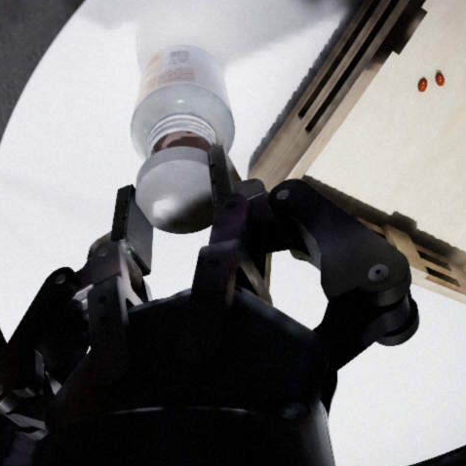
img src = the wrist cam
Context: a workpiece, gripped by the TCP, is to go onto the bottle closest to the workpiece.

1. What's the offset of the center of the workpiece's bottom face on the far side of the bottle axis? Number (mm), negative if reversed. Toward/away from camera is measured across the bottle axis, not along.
-3

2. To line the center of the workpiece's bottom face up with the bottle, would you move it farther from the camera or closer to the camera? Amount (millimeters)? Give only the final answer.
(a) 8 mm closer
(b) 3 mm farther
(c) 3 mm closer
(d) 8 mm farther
b
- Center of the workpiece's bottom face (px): (181, 184)
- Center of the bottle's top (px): (182, 158)
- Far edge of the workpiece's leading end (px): (181, 219)
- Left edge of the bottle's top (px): (146, 158)
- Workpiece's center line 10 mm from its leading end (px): (182, 198)
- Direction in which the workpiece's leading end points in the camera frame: [0.01, -0.51, 0.86]
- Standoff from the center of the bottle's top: 27 mm
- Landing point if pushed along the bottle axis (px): (181, 152)
